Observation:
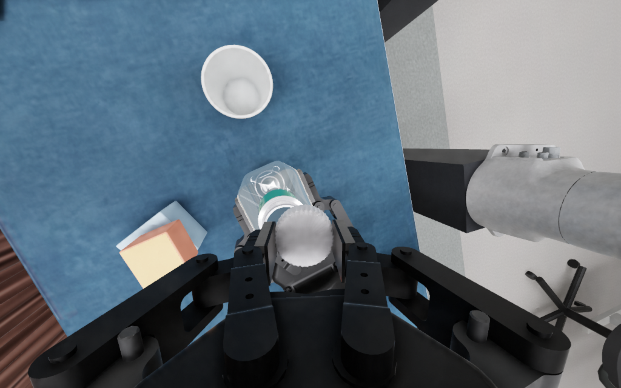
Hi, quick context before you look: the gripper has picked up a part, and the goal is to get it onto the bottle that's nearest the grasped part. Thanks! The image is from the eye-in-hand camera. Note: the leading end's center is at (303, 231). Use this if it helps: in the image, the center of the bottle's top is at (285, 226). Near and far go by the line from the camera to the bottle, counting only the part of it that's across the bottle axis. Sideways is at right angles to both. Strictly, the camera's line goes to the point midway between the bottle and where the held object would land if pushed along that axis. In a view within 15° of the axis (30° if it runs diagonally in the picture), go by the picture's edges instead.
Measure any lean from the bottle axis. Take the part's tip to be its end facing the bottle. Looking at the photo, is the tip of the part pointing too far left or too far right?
It's pointing too far right.
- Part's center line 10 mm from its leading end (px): (304, 237)
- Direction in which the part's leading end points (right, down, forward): [-0.03, -0.20, 0.98]
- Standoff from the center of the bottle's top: 14.6 mm
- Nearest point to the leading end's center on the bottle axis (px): (288, 233)
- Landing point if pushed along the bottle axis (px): (299, 224)
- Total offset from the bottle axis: 9.9 mm
